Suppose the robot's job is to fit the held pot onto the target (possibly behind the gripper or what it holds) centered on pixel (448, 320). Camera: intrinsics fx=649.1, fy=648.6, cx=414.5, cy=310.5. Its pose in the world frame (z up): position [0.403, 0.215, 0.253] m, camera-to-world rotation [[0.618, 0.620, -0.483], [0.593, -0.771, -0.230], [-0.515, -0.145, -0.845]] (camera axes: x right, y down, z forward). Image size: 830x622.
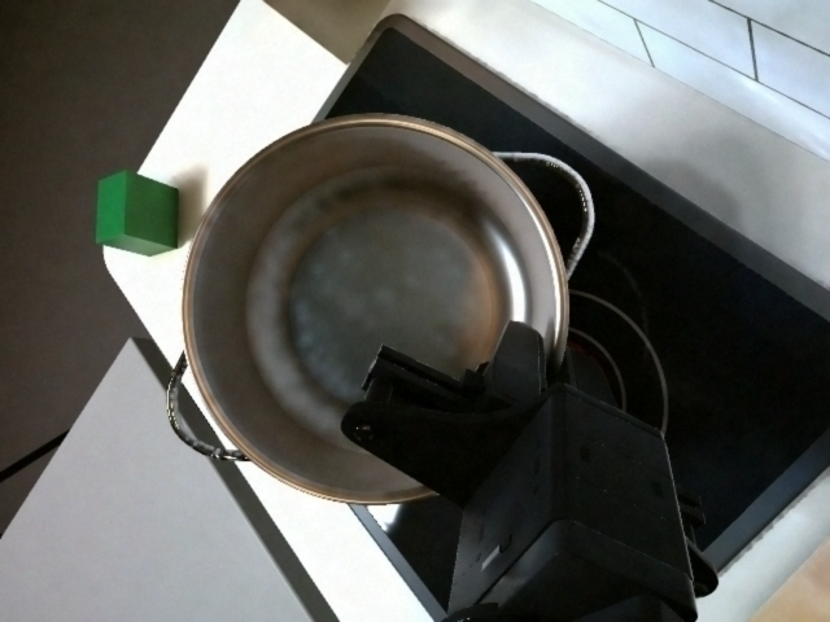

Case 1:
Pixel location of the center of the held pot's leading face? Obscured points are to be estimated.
[389, 310]

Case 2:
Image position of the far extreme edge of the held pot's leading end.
[274, 280]

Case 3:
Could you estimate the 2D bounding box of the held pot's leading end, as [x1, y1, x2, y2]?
[270, 189, 512, 432]

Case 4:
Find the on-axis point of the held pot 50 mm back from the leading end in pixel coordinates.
[370, 308]

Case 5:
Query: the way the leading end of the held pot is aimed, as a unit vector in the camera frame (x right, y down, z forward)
[0.08, 0.01, 1.00]

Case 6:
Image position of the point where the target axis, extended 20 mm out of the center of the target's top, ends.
[425, 314]

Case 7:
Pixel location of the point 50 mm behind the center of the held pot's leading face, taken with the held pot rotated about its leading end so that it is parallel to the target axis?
[304, 288]

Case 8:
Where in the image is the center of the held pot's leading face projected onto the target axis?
[397, 306]

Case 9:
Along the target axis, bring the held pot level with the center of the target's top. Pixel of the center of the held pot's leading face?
[440, 324]

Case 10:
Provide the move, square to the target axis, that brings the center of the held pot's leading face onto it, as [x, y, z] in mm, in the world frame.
[1.7, 3.6, 0.0]

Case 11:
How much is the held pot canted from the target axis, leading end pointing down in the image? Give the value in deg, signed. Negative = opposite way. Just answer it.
-1

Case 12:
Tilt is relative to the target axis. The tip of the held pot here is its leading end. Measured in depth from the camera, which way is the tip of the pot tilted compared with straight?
Away from the camera

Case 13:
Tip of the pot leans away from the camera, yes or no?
Yes

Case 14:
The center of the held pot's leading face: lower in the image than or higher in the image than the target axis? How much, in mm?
lower, 2.4 mm

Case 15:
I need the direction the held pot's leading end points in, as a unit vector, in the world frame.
[-0.42, -0.19, -0.89]

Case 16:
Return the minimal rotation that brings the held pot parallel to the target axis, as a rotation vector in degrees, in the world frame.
[11, -25, 0]

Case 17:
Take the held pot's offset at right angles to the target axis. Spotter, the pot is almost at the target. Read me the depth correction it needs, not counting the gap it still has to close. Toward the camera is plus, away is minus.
+3.1 mm

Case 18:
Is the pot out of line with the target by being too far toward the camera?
No

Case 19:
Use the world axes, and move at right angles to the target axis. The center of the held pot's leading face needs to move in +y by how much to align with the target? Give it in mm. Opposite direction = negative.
+3.6

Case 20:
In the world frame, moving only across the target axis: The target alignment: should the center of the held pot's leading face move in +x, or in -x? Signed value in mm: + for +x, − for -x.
+1.7
